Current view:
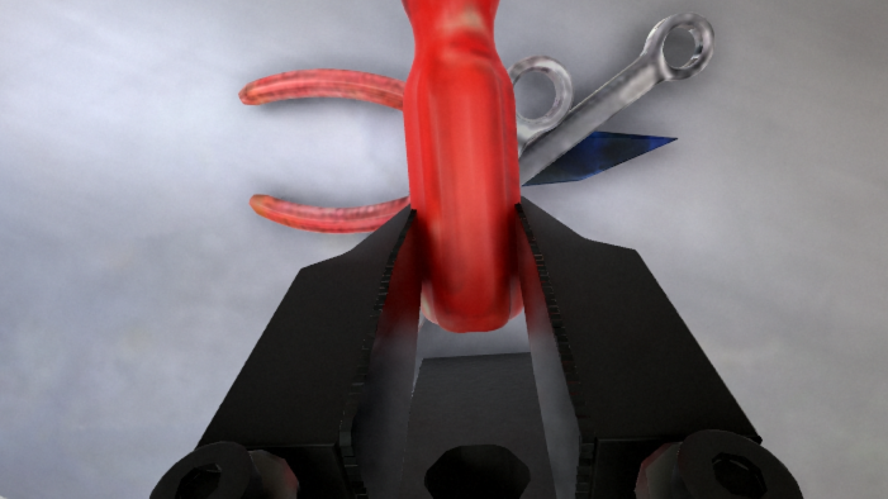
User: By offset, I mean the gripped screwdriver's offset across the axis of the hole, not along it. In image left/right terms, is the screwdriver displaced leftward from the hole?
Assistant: No

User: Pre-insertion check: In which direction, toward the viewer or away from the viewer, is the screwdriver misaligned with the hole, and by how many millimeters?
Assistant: Toward the viewer, 2 mm

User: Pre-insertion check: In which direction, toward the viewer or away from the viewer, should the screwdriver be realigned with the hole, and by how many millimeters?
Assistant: Away from the viewer, 2 mm
